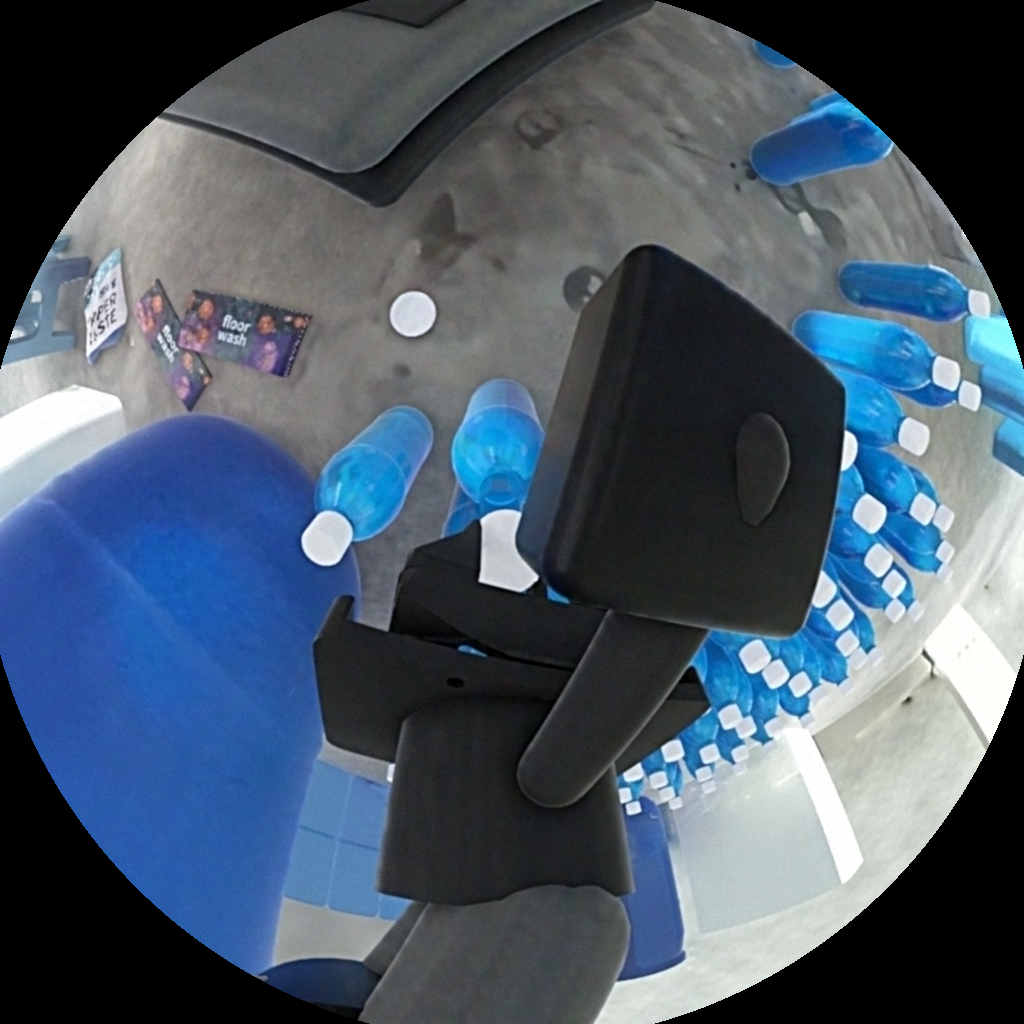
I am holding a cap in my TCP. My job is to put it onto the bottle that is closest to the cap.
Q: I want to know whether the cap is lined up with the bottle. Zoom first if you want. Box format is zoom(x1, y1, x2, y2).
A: zoom(410, 440, 590, 620)
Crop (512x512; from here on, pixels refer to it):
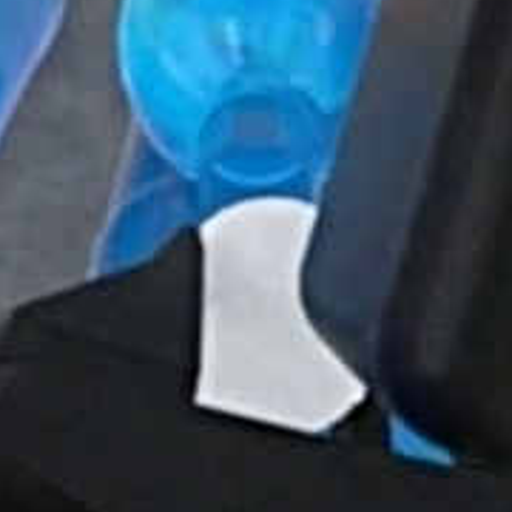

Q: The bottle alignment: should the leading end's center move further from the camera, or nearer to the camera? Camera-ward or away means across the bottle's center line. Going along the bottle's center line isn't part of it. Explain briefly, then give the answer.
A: Leading end at [273, 278], bottle at [256, 192]
Gap along the axis ≈ 40.6 mm
Pushed straight on, it lands at [271, 166]
Its miss has a component of 25.2 px nearer to the camera
Scale that way ≈ 4.36 px/mm
Offset = 25.2 / 4.36 = 5.8 mm
Answer: Further

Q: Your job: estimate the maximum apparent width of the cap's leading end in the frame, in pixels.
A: 184

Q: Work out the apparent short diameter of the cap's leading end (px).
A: 152

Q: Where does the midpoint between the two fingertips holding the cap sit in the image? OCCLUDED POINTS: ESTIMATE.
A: [272, 282]

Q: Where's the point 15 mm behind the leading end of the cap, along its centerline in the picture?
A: [273, 332]

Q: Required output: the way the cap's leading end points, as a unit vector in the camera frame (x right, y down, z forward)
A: [-0.01, -0.50, 0.87]

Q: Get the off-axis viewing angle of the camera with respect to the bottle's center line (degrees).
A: 29

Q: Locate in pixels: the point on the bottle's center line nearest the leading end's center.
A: [255, 306]

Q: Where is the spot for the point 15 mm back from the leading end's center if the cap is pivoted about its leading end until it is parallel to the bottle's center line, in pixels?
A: [274, 331]
